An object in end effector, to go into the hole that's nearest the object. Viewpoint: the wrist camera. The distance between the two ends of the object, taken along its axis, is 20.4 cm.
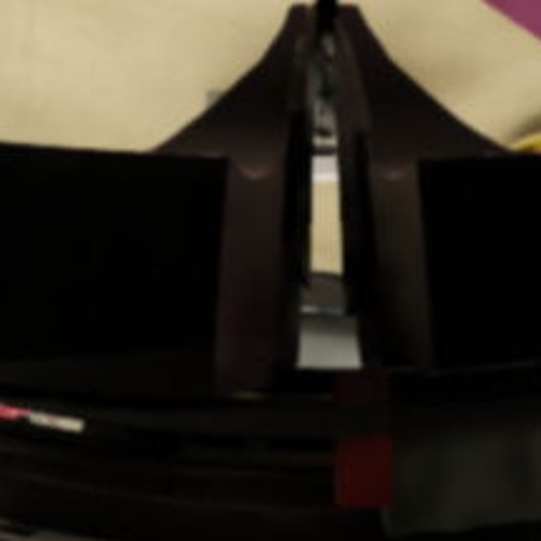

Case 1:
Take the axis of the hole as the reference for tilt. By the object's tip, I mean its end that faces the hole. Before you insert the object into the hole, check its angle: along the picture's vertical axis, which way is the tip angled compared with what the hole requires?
Down

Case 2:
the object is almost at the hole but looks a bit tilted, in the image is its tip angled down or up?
its tip is angled down.

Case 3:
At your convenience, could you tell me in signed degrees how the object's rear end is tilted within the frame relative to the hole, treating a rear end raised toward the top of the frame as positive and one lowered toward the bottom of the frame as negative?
+3.5°

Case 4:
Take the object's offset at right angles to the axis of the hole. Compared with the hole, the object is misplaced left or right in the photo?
Right

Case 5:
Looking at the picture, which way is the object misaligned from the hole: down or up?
Up

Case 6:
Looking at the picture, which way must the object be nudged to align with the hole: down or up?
Down
